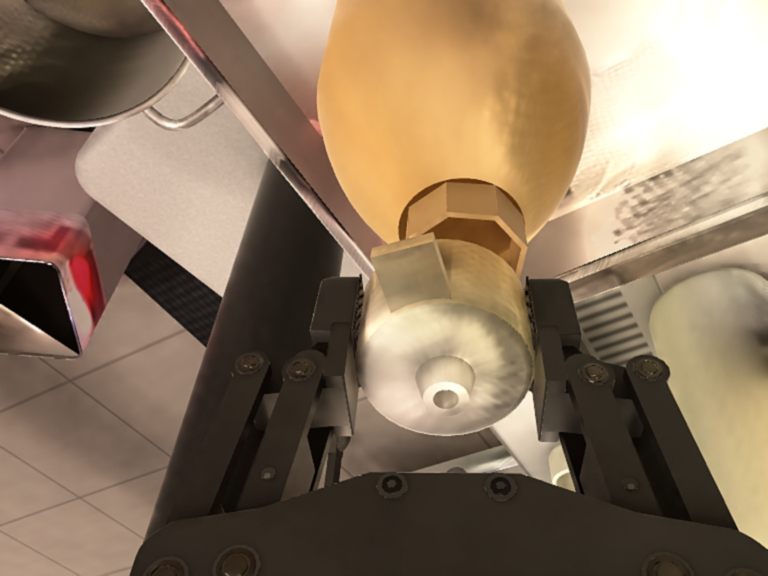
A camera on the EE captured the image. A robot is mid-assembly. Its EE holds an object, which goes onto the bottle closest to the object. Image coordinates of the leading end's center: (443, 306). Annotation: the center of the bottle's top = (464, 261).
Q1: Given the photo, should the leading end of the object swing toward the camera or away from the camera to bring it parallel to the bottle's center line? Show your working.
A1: If it were straight, the object would be seen about 44° from end-on
It's seen about 36° from end-on
Its back end leans 44 - 36 = 8° toward the camera, so its leading end points away from the camera
=> toward

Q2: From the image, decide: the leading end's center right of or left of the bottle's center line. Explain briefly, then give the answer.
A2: Leading end at (443, 306), bottle at (464, 261)
Gap along the axis ≈ 18.1 mm
Pushed straight on, it lands at (442, 256)
Its miss has a component of 21.6 px left
Scale that way ≈ 4.06 px/mm
Offset = 21.6 / 4.06 = 5.3 mm
=> left

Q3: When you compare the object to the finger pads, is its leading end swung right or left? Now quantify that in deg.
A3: left, 1°

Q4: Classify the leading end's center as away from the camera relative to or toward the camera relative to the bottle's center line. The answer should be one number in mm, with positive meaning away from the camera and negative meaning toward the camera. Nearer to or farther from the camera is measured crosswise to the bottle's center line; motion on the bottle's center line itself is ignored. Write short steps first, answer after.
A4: Leading end at (443, 306), bottle at (464, 261)
Gap along the axis ≈ 18.1 mm
Pushed straight on, it lands at (442, 256)
Its miss has a component of 6.2 px toward the camera
Scale that way ≈ 3.1 px/mm
Offset = 6.2 / 3.1 = 2.0 mm
=> -2.0

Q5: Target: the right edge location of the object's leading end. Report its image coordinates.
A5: (525, 303)

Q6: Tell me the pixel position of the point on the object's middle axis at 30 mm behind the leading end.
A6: (446, 397)

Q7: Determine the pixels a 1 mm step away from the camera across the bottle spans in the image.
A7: 3.1

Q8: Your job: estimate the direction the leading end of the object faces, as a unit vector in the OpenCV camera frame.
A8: [0.05, -0.57, 0.82]

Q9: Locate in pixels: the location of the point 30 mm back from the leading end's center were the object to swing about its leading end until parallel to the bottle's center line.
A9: (444, 411)
